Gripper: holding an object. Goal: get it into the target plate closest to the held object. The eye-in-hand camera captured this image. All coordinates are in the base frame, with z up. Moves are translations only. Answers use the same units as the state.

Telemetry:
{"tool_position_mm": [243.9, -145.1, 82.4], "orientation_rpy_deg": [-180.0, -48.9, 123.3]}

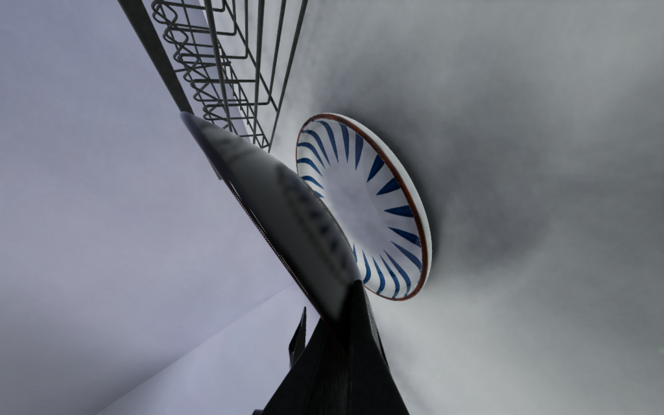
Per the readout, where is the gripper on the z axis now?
82.4 mm
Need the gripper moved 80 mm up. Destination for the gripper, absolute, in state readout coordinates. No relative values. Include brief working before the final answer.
Now at [243.9, -145.1, 82.4]
Move by [0.0, 0.0, 80.0]
x: 243.9 + 0.0 = 243.9
y: -145.1 + 0.0 = -145.1
z: 82.4 + 80.0 = 162.4
Final answer: [243.9, -145.1, 162.4]
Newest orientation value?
[-180.0, -48.9, 123.3]
